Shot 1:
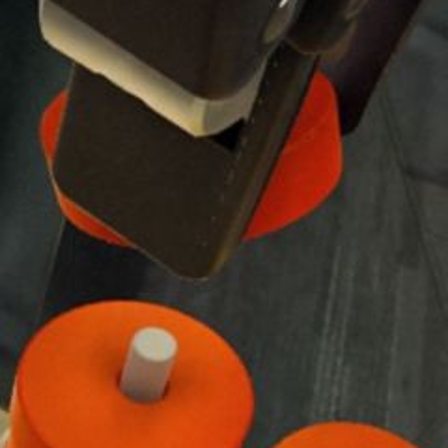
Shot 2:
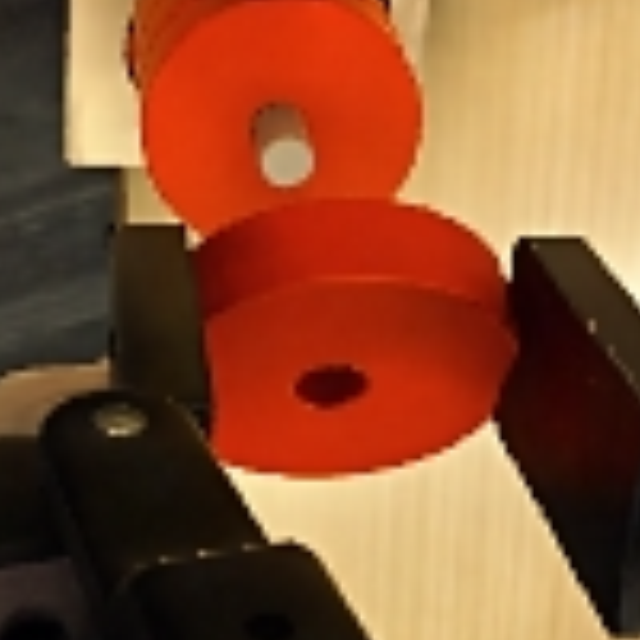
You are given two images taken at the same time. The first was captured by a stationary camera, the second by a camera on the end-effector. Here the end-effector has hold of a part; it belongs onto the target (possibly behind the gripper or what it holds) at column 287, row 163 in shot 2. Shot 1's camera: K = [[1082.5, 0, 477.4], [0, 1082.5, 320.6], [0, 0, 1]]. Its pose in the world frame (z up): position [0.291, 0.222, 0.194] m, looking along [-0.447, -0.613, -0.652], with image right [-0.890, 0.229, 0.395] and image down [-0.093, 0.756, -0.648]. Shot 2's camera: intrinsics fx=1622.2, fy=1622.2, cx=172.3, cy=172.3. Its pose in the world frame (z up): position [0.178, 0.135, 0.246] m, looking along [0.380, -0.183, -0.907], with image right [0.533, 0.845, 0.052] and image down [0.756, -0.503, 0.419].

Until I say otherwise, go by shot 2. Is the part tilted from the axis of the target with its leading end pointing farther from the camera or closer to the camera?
closer

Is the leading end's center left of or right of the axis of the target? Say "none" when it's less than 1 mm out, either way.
none

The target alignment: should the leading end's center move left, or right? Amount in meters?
0.0001 m left

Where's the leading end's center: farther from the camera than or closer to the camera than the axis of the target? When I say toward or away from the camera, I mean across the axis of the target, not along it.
farther

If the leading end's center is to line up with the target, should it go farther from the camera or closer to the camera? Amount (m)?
0.0006 m closer

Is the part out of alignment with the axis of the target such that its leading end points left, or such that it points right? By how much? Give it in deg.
7 degrees right

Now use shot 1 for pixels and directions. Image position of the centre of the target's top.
(155, 342)

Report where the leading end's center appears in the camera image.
(203, 174)

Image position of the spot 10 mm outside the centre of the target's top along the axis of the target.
(169, 299)

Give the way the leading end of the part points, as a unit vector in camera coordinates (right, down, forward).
[0.01, 0.79, 0.61]

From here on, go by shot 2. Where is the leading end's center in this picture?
(328, 305)

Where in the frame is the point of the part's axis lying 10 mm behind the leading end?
(338, 387)

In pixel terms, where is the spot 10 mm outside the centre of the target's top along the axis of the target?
(297, 198)

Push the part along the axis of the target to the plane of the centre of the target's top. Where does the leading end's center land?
(289, 167)

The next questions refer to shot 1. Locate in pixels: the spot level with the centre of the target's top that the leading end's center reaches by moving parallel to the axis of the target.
(151, 341)

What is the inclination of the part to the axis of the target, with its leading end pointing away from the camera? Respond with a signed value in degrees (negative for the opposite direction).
-8

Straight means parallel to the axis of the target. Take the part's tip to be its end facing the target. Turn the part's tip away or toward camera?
away
